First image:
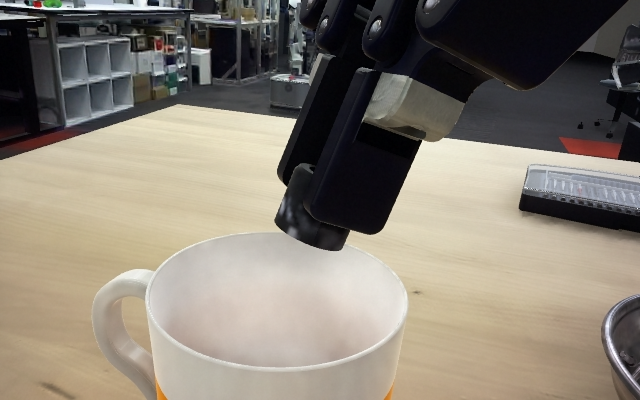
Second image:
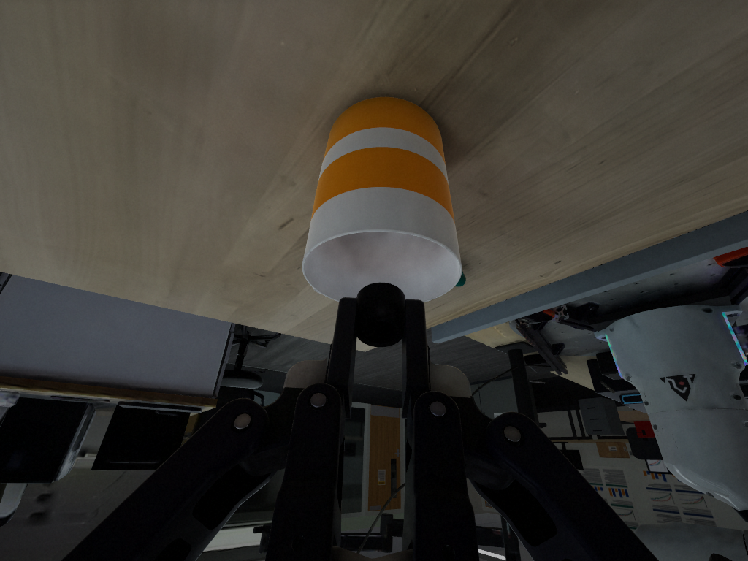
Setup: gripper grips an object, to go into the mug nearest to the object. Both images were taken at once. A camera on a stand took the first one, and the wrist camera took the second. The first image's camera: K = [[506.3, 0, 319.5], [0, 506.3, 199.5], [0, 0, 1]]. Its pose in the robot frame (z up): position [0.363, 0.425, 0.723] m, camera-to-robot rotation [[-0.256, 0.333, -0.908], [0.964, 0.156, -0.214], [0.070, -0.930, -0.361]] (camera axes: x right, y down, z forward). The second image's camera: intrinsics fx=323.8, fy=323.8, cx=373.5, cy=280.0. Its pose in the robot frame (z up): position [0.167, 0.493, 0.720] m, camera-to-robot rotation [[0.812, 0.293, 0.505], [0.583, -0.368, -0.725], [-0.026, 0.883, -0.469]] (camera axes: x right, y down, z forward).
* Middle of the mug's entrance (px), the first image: x=280, y=285
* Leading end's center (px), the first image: x=308, y=233
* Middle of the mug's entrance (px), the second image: x=381, y=276
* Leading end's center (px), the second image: x=380, y=300
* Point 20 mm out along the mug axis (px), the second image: x=380, y=317
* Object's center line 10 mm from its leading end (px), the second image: x=380, y=318
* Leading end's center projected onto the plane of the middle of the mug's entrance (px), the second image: x=381, y=268
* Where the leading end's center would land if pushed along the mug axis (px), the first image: x=305, y=281

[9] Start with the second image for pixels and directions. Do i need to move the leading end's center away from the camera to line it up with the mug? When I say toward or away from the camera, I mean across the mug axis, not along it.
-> Yes

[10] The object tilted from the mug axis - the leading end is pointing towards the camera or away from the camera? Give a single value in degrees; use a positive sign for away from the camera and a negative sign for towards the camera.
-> +20

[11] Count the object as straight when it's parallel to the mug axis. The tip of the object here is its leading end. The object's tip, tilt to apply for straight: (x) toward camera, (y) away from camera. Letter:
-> x

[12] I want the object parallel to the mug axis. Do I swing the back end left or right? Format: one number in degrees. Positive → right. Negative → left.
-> 0

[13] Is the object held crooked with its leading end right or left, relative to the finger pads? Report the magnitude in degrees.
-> 0°
